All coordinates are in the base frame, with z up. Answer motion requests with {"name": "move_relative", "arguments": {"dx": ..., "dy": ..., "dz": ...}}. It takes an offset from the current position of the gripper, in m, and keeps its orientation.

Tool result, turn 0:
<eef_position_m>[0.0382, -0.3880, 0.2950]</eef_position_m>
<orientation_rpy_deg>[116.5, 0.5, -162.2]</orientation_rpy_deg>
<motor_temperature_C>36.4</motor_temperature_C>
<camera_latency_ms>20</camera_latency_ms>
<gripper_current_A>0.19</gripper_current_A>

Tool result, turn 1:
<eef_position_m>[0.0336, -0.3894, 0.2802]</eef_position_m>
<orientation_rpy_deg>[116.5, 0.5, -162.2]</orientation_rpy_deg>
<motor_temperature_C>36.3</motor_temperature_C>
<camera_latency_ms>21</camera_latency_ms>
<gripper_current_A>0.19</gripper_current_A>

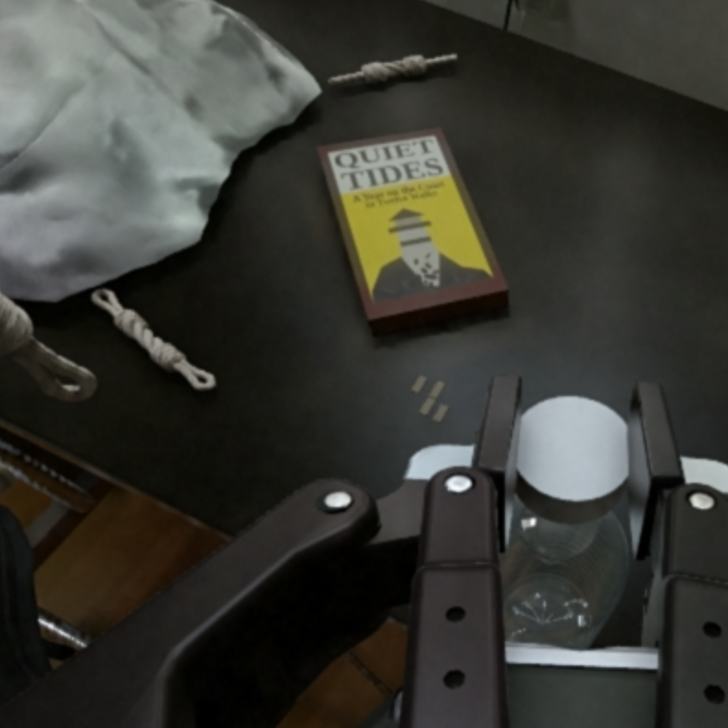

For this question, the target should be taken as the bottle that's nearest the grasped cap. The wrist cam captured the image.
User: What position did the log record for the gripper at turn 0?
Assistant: [0.0382, -0.3880, 0.2950]
